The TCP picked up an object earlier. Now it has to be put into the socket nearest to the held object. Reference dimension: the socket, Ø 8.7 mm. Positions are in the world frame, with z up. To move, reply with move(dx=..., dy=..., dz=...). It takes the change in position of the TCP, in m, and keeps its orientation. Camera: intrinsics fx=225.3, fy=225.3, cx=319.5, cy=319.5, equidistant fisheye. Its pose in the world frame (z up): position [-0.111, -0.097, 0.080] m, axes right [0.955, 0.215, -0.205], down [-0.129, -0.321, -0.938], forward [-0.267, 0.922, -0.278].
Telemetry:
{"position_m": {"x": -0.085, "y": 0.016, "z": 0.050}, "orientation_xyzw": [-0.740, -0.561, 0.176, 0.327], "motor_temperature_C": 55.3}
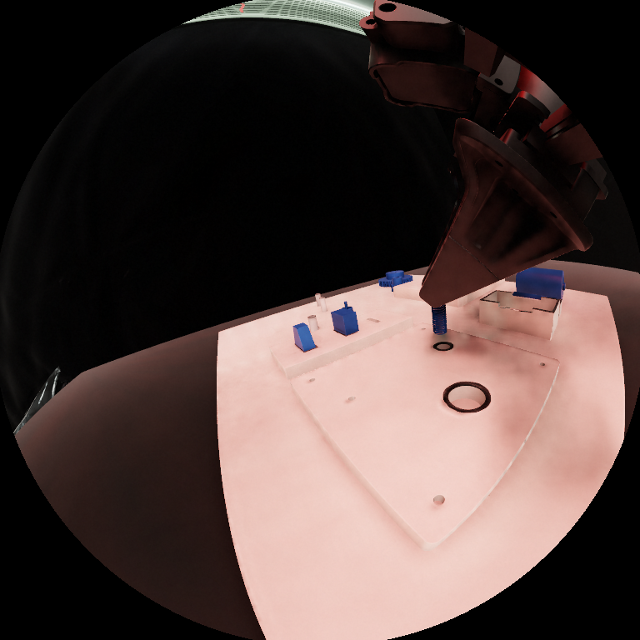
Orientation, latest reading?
[-0.740, -0.561, 0.176, 0.327]
